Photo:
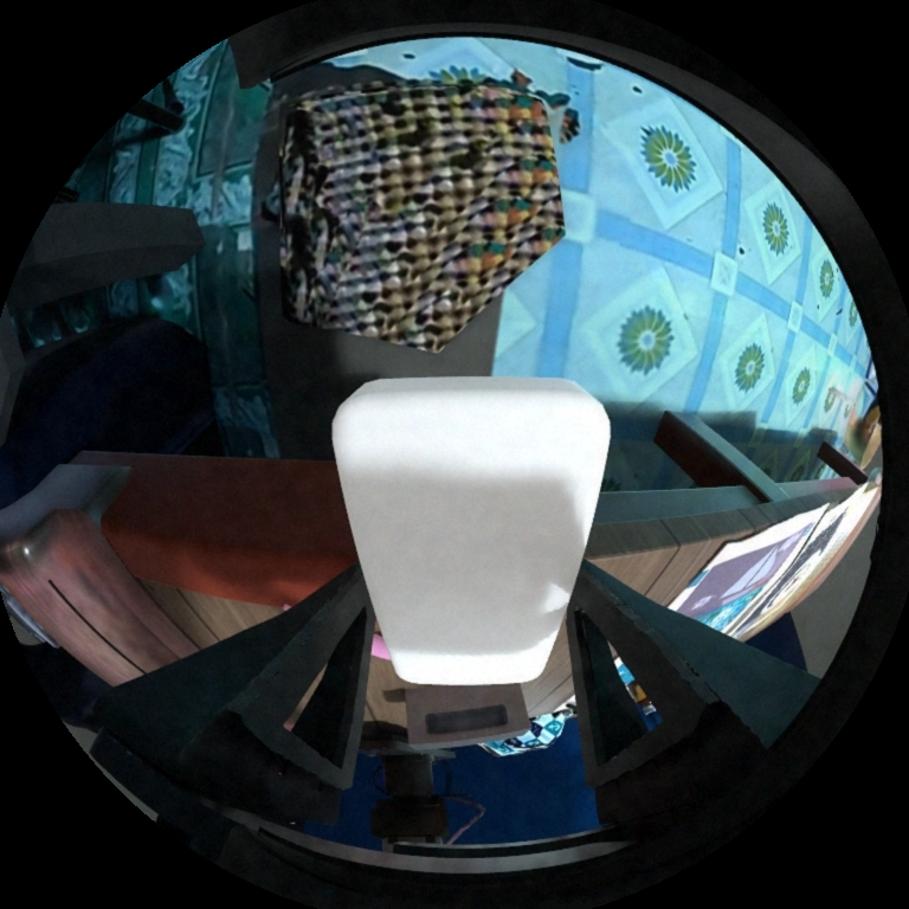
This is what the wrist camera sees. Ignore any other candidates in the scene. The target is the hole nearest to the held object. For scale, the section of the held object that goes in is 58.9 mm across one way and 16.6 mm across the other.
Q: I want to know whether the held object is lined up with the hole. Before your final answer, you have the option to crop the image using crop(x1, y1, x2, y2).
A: crop(140, 290, 630, 780)
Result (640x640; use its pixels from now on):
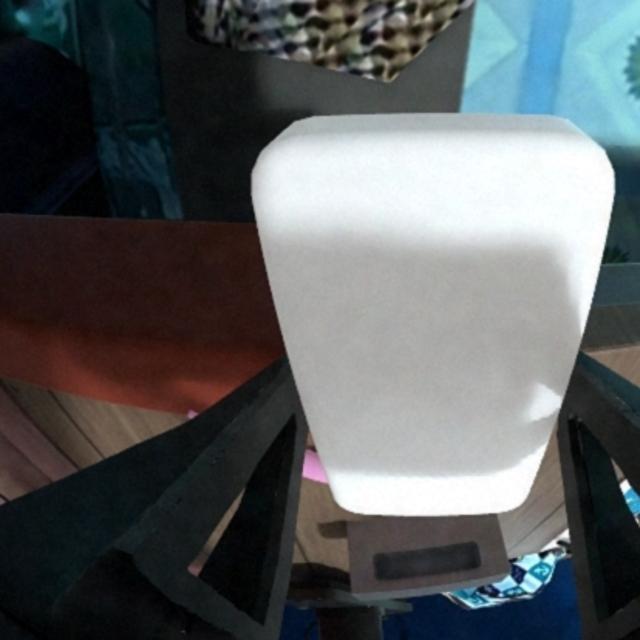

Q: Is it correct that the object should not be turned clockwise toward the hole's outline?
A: Yes

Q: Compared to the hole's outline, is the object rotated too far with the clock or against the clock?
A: with

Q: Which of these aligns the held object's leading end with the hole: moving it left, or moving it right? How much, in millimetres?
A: Left, 0.2 mm

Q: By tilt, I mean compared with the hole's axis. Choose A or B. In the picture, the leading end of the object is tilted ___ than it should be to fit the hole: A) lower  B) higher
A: A

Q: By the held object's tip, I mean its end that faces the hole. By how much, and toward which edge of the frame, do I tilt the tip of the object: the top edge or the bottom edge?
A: 5.5° toward the top edge
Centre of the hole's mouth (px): (426, 562)
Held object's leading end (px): (430, 496)
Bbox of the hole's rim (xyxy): [371, 540, 482, 581]
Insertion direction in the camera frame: [0.02, 0.84, 0.54]
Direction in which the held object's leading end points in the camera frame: [0.02, 0.89, 0.45]
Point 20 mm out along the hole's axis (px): (427, 555)

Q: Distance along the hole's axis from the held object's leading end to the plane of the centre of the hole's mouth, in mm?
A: Hard to tell when looking along the axis: about 105 to 132 mm. A look from the side would help.
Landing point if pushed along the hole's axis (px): (427, 562)
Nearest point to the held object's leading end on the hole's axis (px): (430, 495)
